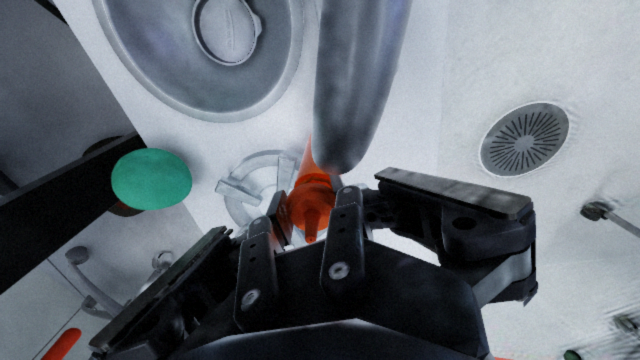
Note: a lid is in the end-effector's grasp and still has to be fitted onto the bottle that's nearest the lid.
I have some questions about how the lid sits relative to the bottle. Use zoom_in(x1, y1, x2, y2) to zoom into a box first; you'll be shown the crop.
zoom_in(260, 170, 360, 270)
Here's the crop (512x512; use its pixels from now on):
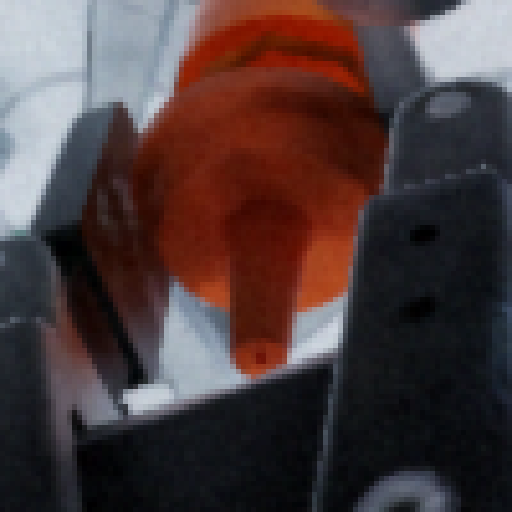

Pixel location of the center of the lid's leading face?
(268, 174)

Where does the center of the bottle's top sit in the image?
(290, 131)

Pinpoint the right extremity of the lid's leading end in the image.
(402, 182)

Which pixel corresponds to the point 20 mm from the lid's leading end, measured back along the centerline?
(271, 282)

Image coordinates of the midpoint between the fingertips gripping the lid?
(257, 120)

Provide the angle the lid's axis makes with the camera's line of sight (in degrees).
38

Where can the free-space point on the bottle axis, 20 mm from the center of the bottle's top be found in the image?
(280, 224)

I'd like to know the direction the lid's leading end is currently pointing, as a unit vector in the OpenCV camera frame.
[-0.04, -0.53, 0.85]

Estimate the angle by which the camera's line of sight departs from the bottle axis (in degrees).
36

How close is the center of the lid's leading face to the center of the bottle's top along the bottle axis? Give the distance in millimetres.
14 mm

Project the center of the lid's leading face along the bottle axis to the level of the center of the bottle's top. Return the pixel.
(276, 114)

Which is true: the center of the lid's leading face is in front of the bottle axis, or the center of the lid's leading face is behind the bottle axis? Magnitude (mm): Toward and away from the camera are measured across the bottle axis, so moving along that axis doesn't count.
3 mm in front

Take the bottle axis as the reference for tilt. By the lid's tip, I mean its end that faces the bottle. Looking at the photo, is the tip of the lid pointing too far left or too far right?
It's pointing too far left.

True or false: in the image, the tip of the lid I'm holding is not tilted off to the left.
False
